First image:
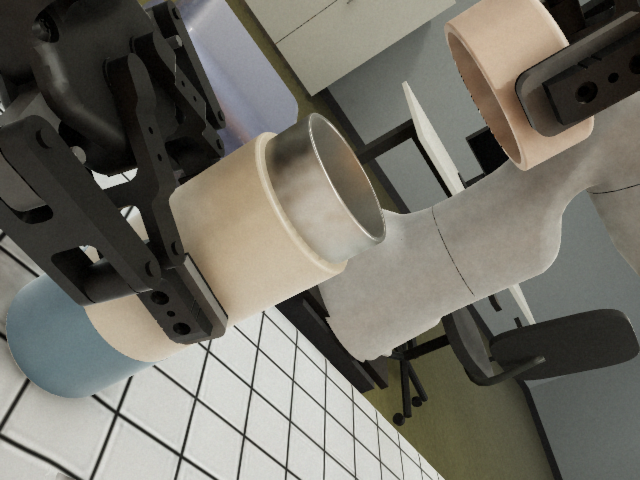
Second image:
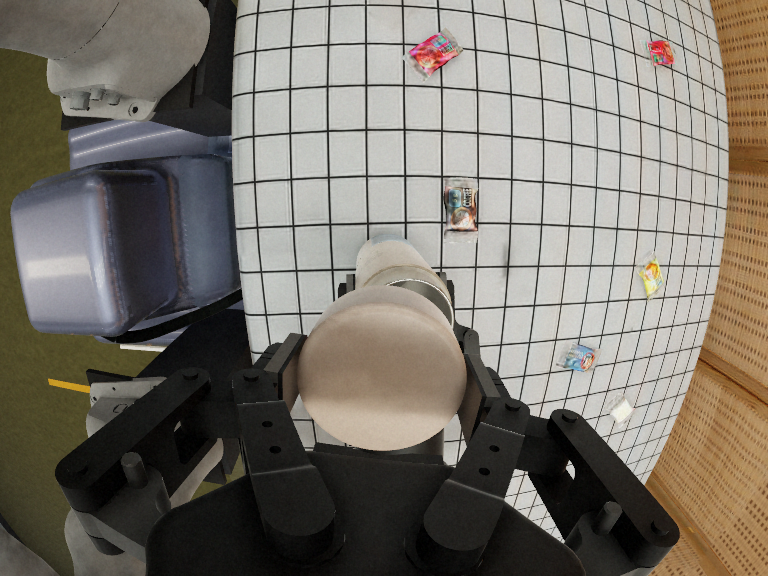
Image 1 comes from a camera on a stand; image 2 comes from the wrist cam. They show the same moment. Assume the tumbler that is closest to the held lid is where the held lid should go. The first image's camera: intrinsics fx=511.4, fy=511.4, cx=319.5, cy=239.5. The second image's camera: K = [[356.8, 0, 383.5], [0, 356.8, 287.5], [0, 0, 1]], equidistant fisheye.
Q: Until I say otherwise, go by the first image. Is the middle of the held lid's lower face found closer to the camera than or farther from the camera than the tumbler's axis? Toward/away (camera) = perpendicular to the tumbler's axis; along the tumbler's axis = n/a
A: Farther

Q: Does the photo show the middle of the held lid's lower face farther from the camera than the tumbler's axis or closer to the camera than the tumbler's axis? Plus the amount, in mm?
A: Farther, 20 mm

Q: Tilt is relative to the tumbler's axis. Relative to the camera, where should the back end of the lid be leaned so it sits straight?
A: Toward the camera

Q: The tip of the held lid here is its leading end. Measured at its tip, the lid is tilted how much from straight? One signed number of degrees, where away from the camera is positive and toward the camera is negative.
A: -5°

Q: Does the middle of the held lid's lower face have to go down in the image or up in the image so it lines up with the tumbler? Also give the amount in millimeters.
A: Down, 1 mm

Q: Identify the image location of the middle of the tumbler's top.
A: [350, 176]

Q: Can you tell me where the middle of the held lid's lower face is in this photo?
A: [483, 99]

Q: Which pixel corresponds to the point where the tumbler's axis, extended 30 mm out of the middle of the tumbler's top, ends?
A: [420, 137]

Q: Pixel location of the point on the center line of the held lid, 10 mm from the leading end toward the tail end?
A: [507, 85]

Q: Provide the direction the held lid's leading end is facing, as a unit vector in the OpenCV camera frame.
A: [-0.84, 0.47, 0.26]

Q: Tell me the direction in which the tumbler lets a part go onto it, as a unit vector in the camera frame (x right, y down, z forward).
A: [-0.83, 0.44, 0.35]

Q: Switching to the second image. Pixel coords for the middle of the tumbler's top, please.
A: [407, 324]

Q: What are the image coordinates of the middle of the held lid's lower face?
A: [382, 356]

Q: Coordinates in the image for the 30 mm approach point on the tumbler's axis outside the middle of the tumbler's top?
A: [415, 346]

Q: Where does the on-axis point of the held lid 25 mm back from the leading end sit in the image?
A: [380, 386]

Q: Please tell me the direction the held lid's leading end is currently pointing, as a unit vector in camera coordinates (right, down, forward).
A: [0.03, -0.25, 0.97]

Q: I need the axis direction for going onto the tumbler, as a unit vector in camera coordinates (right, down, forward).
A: [-0.06, -0.28, 0.96]

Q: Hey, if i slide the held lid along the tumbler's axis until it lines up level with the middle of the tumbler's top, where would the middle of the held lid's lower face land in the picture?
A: [377, 312]

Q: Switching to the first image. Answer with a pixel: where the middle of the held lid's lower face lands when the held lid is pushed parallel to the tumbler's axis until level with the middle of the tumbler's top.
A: [359, 169]

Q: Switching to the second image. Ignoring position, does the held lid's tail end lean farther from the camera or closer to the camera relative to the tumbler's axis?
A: Closer

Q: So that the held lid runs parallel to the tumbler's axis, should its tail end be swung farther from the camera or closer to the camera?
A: Farther
